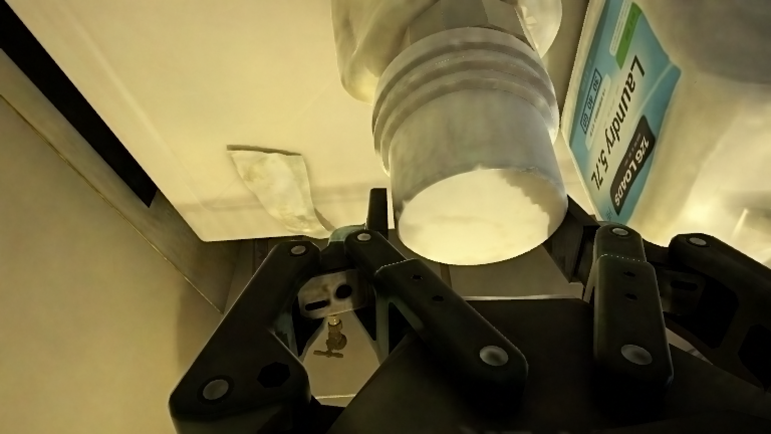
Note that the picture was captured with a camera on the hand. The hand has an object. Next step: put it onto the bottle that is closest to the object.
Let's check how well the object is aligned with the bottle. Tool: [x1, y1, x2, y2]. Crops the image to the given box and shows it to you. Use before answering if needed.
[250, 0, 570, 320]
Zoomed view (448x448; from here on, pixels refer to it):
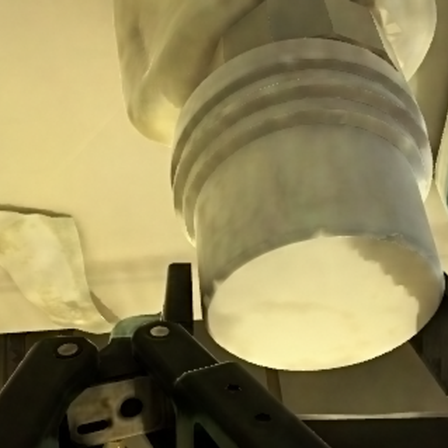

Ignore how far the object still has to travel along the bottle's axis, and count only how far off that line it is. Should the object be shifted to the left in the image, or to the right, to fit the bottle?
It should be shifted to the right.

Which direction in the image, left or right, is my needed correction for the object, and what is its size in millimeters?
Right, 5.4 mm

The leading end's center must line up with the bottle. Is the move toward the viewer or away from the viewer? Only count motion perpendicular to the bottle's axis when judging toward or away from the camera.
away

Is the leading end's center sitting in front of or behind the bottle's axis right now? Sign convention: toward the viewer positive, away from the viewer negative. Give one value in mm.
+3.5

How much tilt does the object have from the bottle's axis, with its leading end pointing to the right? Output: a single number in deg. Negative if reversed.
+1

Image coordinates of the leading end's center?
[291, 149]

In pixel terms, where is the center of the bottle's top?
[306, 131]

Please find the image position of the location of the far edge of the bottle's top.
[319, 201]

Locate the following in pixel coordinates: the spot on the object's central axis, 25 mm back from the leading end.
[301, 205]

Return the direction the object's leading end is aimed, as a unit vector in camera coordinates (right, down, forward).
[-0.01, -0.80, 0.60]

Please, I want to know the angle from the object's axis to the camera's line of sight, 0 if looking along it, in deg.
39°

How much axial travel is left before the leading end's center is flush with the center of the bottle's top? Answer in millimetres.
11.3 mm

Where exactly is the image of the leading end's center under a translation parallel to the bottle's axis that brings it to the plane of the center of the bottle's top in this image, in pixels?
[287, 127]

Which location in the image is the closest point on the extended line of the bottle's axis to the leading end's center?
[311, 153]
